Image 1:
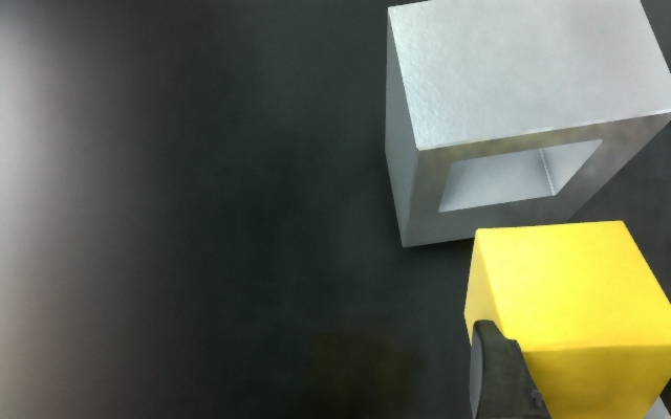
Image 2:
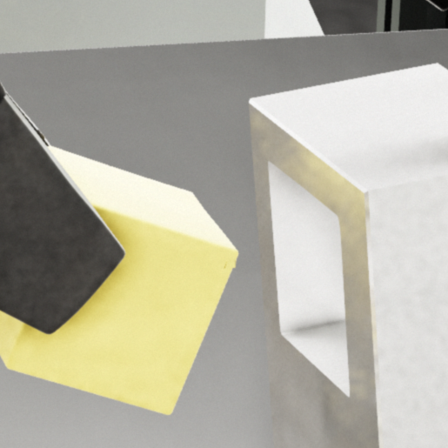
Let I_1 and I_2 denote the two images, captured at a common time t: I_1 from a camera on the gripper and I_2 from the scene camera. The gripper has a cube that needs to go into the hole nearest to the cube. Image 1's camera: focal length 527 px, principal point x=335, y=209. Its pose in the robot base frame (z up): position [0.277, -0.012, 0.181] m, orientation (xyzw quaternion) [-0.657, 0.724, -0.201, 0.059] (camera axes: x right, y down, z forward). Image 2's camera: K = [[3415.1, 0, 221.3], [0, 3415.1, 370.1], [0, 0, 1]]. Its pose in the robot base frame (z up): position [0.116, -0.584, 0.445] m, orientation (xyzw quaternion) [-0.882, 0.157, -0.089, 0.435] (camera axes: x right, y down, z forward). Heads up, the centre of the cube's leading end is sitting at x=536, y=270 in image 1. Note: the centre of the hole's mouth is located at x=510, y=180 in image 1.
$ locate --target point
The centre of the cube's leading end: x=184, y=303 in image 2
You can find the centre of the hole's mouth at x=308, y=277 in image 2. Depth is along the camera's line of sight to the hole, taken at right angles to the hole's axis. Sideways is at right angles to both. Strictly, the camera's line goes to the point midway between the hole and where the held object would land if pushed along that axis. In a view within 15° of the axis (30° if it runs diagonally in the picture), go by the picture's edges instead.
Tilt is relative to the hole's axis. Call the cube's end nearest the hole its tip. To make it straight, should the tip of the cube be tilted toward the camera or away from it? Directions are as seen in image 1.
The tip should be tilted 27° toward the camera.
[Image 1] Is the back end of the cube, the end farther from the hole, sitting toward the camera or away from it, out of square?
Toward the camera
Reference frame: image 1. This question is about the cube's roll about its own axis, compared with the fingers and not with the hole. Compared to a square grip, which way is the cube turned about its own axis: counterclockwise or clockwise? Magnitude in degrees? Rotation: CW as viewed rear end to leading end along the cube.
1 deg counterclockwise
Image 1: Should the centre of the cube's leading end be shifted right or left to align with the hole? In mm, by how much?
0.2 mm left
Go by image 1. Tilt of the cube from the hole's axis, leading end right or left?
left
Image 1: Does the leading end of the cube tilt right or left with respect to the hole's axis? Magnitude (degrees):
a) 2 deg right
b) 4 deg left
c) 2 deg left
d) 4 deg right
b
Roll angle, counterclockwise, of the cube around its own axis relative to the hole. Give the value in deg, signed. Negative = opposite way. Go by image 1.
-2
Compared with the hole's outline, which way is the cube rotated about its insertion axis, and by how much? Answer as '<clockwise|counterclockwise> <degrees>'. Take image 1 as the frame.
clockwise 2
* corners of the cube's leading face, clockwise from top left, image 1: x=475, y=226, x=624, y=218, x=588, y=307, x=462, y=313
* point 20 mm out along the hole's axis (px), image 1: x=529, y=249
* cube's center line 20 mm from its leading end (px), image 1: x=560, y=336
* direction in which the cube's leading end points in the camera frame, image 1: [0.00, -0.68, 0.73]
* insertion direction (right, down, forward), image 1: [-0.13, -0.93, 0.35]
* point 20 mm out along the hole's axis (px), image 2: x=211, y=297
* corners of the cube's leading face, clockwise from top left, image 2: x=194, y=191, x=242, y=253, x=172, y=418, x=129, y=350
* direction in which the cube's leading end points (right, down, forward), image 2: [0.89, 0.27, 0.37]
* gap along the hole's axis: 25.8 mm
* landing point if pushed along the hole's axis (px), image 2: x=309, y=277
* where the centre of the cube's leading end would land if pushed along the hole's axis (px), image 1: x=511, y=179
